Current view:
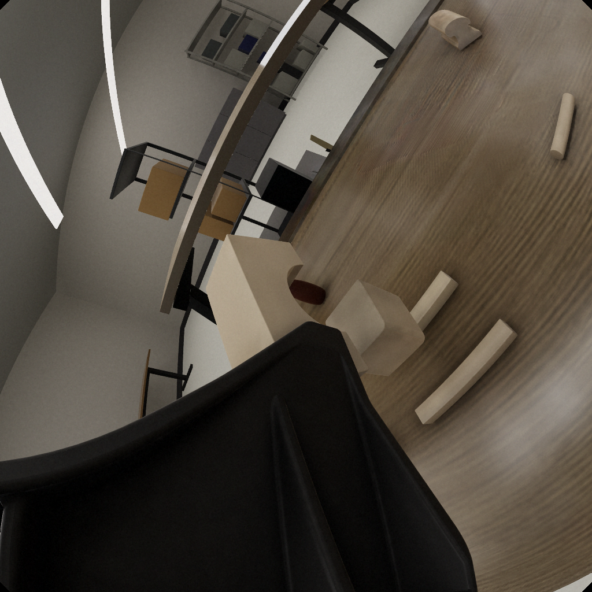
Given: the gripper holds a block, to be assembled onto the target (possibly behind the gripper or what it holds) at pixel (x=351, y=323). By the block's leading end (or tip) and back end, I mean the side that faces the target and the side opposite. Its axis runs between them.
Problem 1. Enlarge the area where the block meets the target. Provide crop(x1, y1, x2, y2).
crop(200, 210, 460, 470)
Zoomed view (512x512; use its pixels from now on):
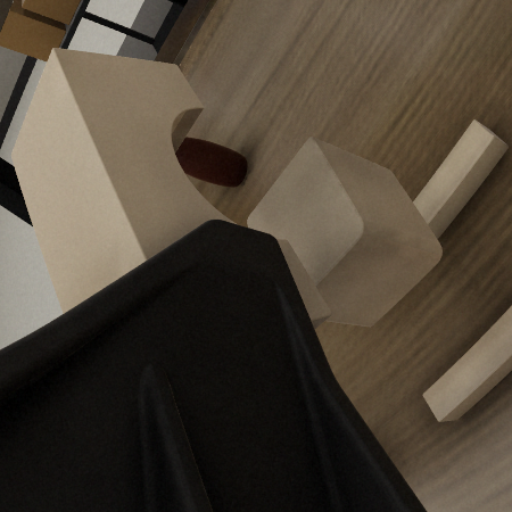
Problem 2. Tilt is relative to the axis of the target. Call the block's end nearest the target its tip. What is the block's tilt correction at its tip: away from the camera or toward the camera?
The tip needs 10° toward the camera.
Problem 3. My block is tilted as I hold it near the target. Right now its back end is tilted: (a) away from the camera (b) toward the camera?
b
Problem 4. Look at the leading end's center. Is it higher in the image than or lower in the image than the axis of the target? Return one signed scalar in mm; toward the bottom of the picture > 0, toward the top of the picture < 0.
+4
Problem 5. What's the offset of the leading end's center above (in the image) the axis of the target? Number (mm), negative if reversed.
-4
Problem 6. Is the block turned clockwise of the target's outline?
Yes.
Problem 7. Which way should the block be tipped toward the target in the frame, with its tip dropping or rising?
dropping
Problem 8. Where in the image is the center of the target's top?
(297, 223)
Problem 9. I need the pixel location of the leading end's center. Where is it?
(207, 220)
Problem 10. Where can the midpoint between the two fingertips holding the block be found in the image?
(188, 290)
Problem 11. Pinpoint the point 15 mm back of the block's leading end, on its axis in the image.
(143, 224)
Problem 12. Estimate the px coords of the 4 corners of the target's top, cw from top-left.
(310, 134), (368, 229), (282, 318), (243, 219)
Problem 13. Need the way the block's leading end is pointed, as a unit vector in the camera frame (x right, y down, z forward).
[0.79, 0.01, 0.62]
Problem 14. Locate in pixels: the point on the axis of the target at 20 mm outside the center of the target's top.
(224, 202)
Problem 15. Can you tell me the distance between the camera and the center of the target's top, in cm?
12.3 cm
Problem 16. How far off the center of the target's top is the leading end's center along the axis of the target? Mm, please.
23 mm
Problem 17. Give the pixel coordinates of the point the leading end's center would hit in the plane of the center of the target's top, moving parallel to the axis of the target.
(293, 242)
